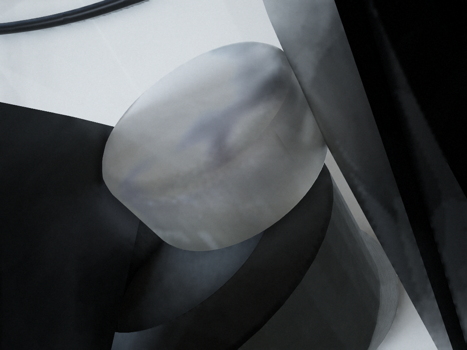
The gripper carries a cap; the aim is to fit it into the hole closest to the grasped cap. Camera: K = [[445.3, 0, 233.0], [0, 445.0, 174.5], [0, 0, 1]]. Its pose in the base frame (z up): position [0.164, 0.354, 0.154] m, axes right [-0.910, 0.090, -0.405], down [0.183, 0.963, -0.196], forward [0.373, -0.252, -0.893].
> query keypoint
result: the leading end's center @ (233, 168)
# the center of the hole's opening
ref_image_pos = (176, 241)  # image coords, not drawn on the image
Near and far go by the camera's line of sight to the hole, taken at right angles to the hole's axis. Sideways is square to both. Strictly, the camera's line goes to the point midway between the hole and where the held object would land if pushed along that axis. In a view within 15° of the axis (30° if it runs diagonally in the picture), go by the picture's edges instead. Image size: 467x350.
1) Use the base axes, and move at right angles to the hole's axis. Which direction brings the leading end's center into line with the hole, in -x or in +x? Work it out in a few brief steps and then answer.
Move right ≈ -19.3 mm, along [-0.80, -0.52, -0.29]
Move away from the camera ≈ 4.7 mm, along [0.58, -0.56, -0.59]
x: -19.3 × -0.8 + 4.7 × 0.58 = 18.2 mm
Final answer: +x

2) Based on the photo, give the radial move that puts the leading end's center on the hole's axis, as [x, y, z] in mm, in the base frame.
[18.2, 7.4, 2.9]

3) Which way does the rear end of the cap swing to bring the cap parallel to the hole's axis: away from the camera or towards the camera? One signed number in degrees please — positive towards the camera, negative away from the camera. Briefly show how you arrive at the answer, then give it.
If it were straight, the cap would be seen about 64° from end-on
It's seen about 54° from end-on
Its rear end leans 64 - 54 = 10° towards the camera, so its leading end points away from the camera
Final answer: -10

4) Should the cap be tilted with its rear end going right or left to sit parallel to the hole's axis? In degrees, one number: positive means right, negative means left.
4

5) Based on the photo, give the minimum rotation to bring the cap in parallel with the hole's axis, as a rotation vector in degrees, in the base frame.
[10, 3, 1]

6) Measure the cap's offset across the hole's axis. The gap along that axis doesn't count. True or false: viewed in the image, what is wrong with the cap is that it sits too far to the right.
True

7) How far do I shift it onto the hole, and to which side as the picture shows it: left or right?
19.3 mm to the left

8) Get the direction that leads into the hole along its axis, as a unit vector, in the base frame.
[-0.15, 0.65, -0.75]
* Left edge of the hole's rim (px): (87, 306)
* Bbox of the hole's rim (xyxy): [88, 171, 270, 332]
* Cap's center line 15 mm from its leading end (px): (195, 116)
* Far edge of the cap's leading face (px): (197, 132)
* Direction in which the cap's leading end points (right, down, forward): [0.48, 0.64, 0.60]
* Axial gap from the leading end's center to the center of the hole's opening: 8.5 mm
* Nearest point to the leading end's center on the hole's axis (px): (154, 214)
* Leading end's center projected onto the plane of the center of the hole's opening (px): (252, 197)
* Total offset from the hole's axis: 19.9 mm
